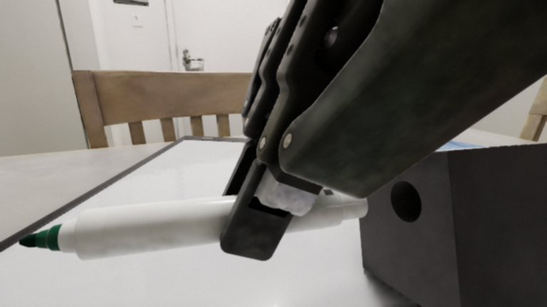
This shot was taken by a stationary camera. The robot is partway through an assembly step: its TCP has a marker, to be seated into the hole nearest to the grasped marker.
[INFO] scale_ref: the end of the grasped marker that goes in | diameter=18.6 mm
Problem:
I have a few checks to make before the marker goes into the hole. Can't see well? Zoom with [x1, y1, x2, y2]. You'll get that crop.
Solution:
[290, 100, 480, 290]
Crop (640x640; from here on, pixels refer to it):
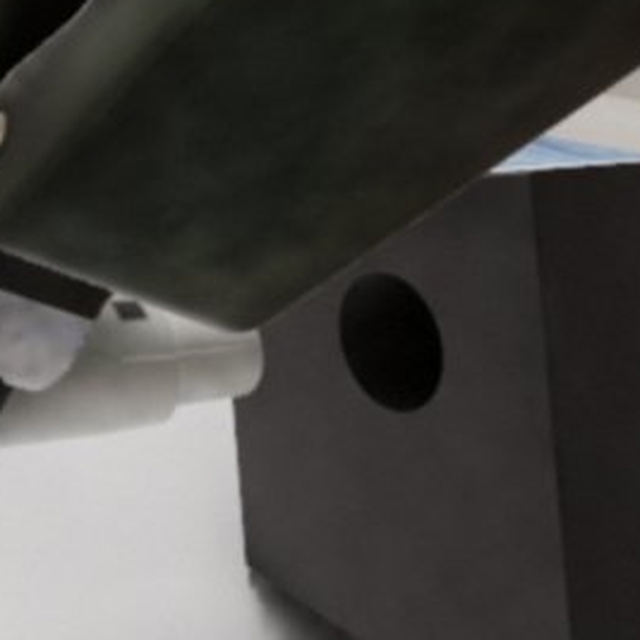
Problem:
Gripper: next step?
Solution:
Shift the marker 2 mm down in the image and 1 mm farther from the camera. Then guide it straight in.
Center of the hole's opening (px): (387,341)
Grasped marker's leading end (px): (238,347)
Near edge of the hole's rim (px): (439,334)
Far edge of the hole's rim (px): (341,346)
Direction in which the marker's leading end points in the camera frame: [0.97, -0.05, 0.24]
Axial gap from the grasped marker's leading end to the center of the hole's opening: 25 mm
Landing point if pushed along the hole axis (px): (387,328)
